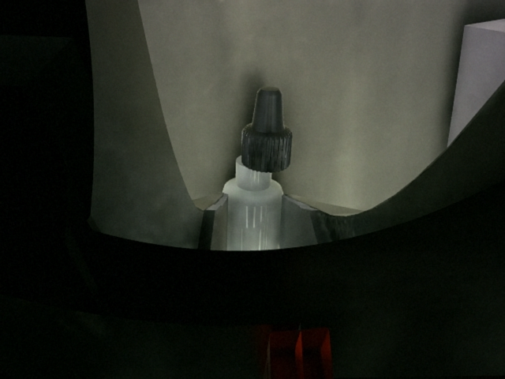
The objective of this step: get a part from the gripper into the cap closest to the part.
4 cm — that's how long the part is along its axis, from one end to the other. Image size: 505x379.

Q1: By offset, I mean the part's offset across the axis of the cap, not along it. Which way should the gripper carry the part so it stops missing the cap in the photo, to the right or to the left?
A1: It should carry it to the right.
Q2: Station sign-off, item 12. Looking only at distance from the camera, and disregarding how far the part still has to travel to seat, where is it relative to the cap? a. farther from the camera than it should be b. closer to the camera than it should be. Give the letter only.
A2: a
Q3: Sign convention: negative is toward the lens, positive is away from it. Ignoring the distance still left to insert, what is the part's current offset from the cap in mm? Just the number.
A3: 1.7
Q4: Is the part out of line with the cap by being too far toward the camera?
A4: No
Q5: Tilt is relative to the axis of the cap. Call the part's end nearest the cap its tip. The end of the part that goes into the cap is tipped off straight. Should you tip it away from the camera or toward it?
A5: toward
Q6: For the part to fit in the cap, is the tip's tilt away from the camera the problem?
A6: Yes
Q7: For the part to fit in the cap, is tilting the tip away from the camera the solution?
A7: No
